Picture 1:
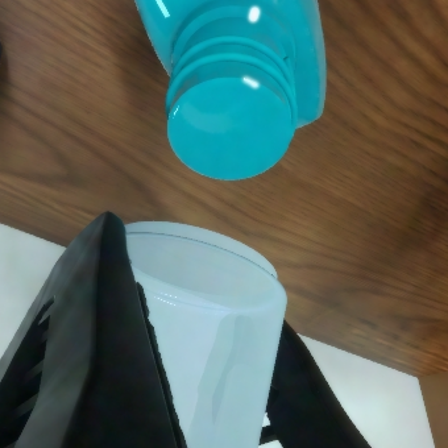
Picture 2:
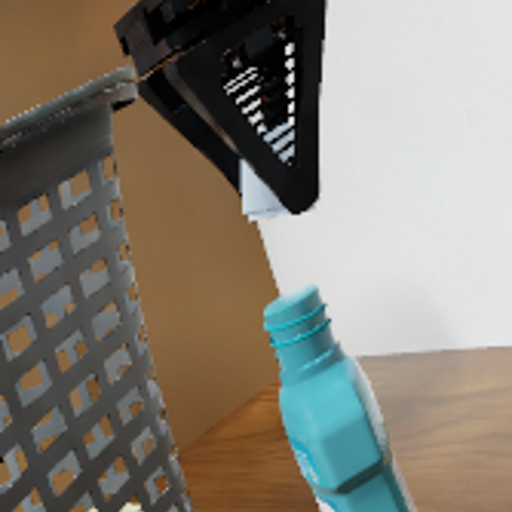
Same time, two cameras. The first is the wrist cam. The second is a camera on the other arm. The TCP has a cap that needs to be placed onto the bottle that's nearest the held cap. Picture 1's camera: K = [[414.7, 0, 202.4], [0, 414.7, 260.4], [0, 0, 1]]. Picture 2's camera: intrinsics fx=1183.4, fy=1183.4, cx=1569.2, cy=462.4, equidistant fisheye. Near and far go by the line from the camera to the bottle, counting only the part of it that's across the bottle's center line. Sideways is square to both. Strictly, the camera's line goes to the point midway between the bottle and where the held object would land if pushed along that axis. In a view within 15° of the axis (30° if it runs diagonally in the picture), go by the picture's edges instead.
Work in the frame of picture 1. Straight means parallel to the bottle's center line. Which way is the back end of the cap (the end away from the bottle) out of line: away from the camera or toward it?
Away from the camera
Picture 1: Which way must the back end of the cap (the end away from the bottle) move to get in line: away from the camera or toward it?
Toward it
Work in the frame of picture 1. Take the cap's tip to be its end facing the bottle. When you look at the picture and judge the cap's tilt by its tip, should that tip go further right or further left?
The tip should go further left.
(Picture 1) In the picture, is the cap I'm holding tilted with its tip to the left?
No
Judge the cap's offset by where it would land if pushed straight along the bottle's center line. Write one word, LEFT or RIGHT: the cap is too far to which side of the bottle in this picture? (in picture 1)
LEFT
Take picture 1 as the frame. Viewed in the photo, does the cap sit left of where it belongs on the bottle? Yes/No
Yes
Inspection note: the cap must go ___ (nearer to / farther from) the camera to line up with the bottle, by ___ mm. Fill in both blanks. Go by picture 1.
Nearer to, 4.5 mm
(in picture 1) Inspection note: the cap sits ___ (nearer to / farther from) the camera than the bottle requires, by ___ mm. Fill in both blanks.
Farther from, 4.5 mm
